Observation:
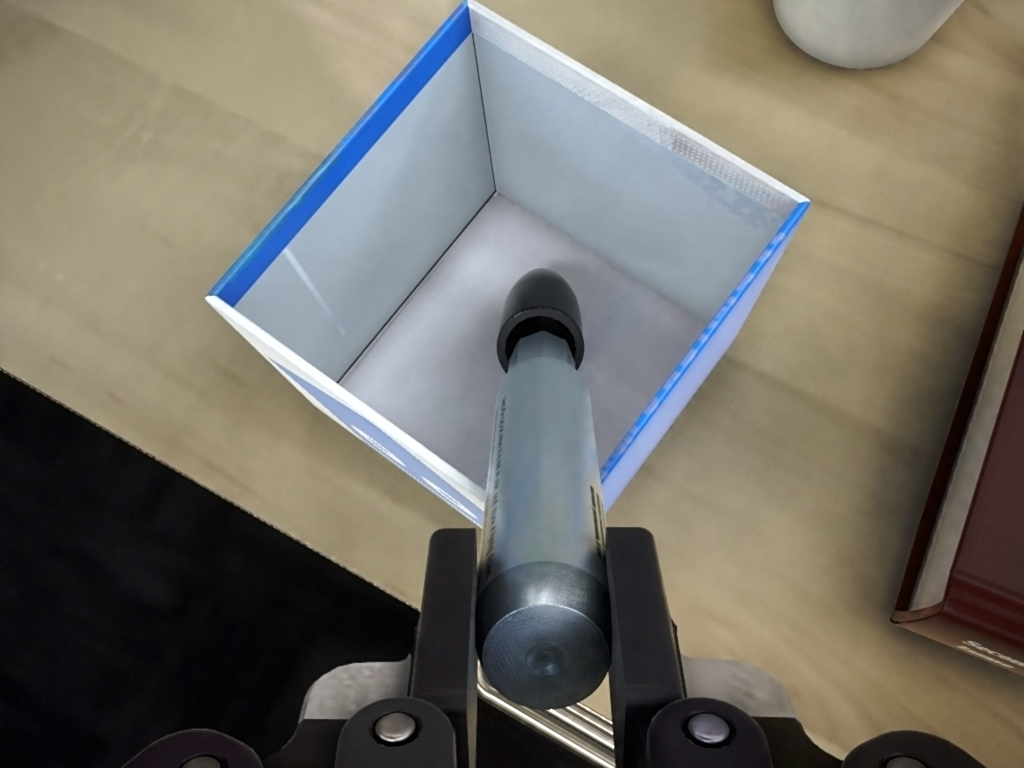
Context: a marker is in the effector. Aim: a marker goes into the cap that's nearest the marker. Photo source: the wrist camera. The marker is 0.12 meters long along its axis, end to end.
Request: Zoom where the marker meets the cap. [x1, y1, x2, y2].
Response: [430, 260, 640, 470]
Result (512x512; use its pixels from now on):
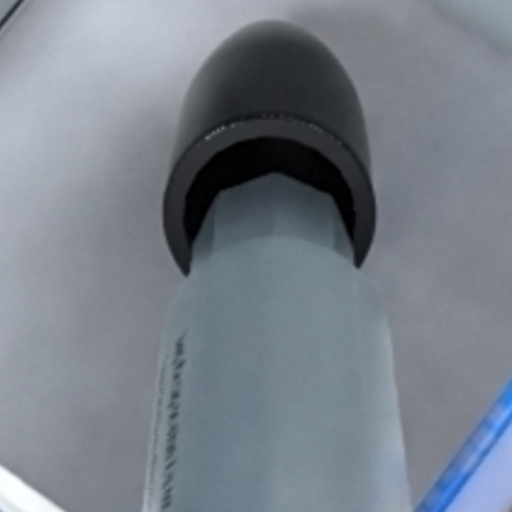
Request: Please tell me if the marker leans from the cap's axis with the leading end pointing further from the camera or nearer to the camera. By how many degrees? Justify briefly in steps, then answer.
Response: If it were straight, the marker would be seen about 21° from end-on
It's seen about 20° from end-on
Its back end leans 21 - 20 = 1° nearer to the camera, so its leading end points further from the camera
Answer: further, 1°
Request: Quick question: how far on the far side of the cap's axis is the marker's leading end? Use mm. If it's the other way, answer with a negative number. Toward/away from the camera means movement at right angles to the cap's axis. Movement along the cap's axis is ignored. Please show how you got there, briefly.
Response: Leading end at (273, 248), cap at (269, 218)
Gap along the axis ≈ 1.6 mm
Pushed straight in, it lands at (273, 242)
Its miss has a component of 24.7 px further from the camera
Scale that way ≈ 9.08 px/mm
Offset = 24.7 / 9.08 = 2.7 mm
Answer: 2.7
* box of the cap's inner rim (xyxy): [183, 135, 356, 297]
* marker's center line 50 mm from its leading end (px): (272, 456)
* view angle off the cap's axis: 20°
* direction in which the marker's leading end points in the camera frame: [0.03, -0.37, 0.93]
